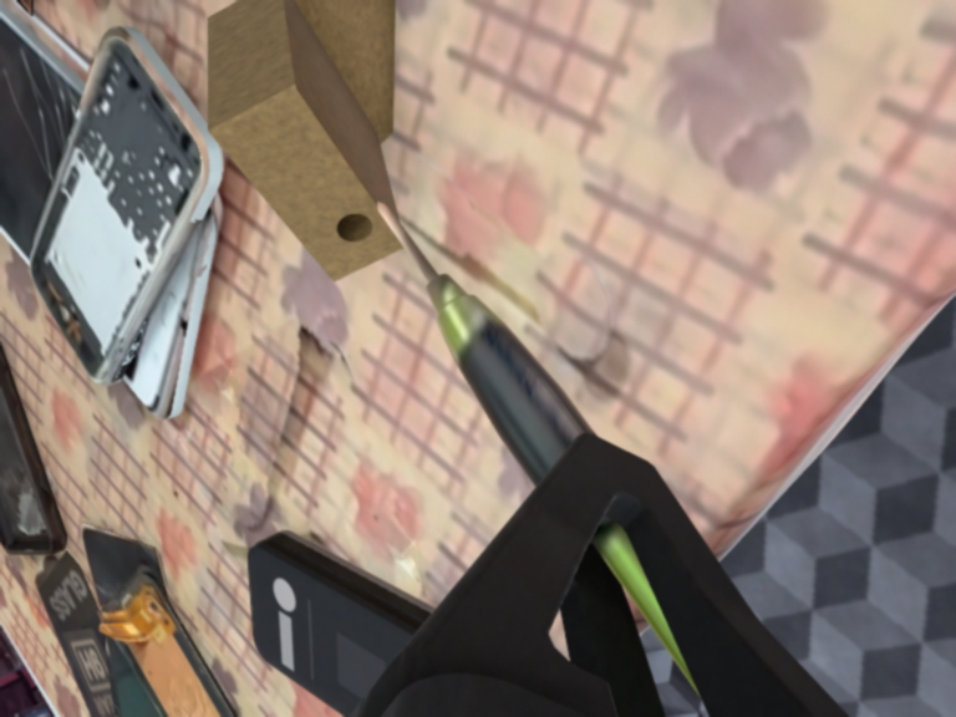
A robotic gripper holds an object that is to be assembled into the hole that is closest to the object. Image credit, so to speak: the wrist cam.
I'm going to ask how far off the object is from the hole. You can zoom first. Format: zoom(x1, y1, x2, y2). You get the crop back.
zoom(260, 110, 480, 330)
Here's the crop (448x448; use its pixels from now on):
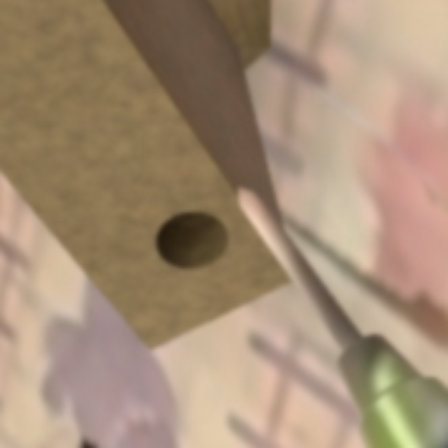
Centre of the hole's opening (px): [192, 240]
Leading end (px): [240, 188]
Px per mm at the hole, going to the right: 9.0
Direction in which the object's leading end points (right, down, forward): [-0.51, -0.72, 0.47]
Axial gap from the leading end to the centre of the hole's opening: 2 mm
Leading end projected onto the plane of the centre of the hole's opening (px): [237, 177]

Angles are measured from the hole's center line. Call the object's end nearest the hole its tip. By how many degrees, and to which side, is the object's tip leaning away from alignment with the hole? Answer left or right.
18 degrees, left

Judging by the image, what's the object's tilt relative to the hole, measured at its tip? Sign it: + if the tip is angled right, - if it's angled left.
-18°

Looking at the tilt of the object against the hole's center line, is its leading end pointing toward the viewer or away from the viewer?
Toward

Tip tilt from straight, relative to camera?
8° toward the camera.

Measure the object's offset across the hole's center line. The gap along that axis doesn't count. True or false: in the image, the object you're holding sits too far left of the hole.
False

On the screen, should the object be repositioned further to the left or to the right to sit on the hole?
It should be repositioned further to the left.

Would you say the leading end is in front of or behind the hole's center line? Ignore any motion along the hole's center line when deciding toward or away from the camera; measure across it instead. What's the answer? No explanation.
In front

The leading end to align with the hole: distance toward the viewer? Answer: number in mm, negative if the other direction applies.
-7
